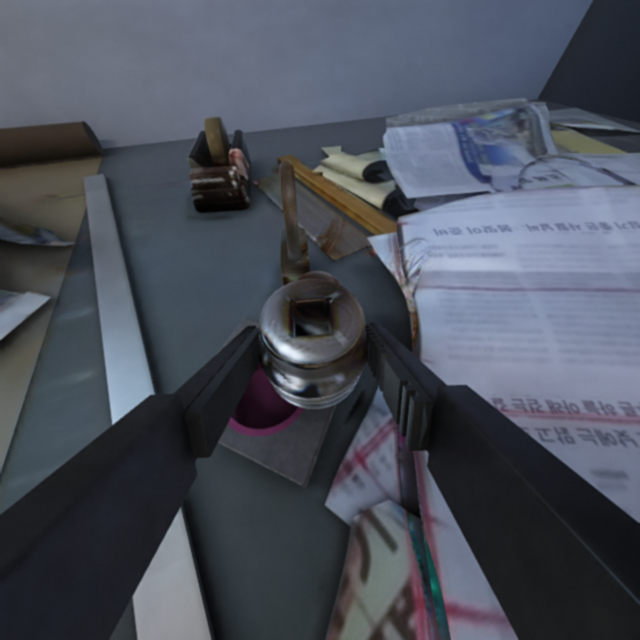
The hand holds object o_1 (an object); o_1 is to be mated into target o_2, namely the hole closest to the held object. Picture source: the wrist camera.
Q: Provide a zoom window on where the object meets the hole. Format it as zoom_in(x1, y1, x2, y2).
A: zoom_in(160, 230, 460, 530)
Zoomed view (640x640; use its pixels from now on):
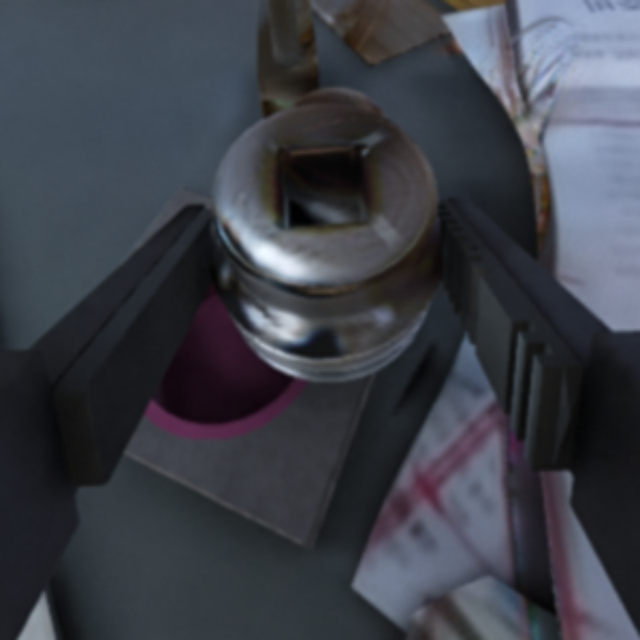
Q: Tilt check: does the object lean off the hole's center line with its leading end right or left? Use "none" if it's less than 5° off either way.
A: none
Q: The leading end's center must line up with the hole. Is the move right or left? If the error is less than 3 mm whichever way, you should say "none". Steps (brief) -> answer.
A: Leading end at (329, 279), hole at (224, 330)
Gap along the axis ≈ 25.4 mm
Pushed straight in, it lands at (330, 323)
Its miss has a component of 104.8 px right
Scale that way ≈ 3.95 px/mm
Offset = 104.8 / 3.95 = 26.5 mm
Answer: Left
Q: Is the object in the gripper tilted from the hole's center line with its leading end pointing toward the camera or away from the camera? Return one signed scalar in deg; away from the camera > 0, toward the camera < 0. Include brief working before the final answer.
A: If it were straight, the object would be seen about 26° from end-on
It's seen about 22° from end-on
Its top leans 26 - 22 = 4° toward the camera, so its leading end points away from the camera
Answer: 4
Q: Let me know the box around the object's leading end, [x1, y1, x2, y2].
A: [230, 196, 427, 383]
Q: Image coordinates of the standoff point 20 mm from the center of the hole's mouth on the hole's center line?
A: (207, 297)
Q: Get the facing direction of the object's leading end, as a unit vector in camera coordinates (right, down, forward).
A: [0.00, 0.53, 0.85]
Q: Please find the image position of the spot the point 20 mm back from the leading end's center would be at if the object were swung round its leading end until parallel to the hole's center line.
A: (328, 230)
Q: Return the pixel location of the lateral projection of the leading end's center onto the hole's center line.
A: (202, 287)
